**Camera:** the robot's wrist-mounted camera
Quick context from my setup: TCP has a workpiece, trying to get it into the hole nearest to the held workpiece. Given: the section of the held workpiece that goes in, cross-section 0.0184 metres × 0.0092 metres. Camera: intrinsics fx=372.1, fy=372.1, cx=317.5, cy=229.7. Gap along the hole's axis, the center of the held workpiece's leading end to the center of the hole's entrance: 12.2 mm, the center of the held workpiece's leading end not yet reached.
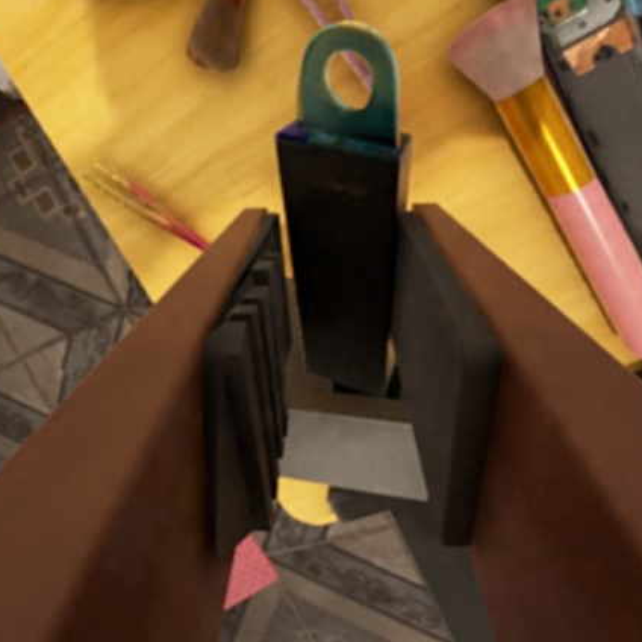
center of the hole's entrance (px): [365, 378]
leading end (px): [349, 368]
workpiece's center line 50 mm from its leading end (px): [348, 159]
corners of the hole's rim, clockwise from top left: [330, 358], [402, 365], [403, 400], [325, 391]
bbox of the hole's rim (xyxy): [325, 358, 403, 400]
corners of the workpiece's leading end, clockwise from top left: [319, 342], [394, 364], [383, 400], [304, 373]
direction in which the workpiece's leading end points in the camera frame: [0.05, 0.83, 0.55]
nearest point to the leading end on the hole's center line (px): [365, 346]
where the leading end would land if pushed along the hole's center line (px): [349, 400]
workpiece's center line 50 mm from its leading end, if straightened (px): [346, 158]
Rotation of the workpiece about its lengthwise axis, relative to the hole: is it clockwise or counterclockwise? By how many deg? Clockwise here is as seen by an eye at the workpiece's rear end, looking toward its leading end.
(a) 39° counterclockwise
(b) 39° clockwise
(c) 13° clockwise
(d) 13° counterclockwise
c
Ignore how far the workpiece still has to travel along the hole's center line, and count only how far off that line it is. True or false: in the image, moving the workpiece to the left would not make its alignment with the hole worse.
False
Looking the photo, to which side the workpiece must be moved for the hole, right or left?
Right
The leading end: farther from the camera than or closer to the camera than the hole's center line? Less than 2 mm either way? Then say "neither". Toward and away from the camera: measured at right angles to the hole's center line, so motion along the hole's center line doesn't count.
closer
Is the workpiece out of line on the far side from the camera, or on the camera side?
On the camera side, 6.4 mm.
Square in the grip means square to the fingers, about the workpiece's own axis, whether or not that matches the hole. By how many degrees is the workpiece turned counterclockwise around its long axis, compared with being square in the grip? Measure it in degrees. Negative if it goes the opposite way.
-21
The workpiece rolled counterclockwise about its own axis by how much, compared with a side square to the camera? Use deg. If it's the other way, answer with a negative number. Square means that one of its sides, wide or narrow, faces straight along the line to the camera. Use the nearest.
-19
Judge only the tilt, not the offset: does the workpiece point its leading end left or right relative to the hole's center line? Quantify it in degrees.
0°
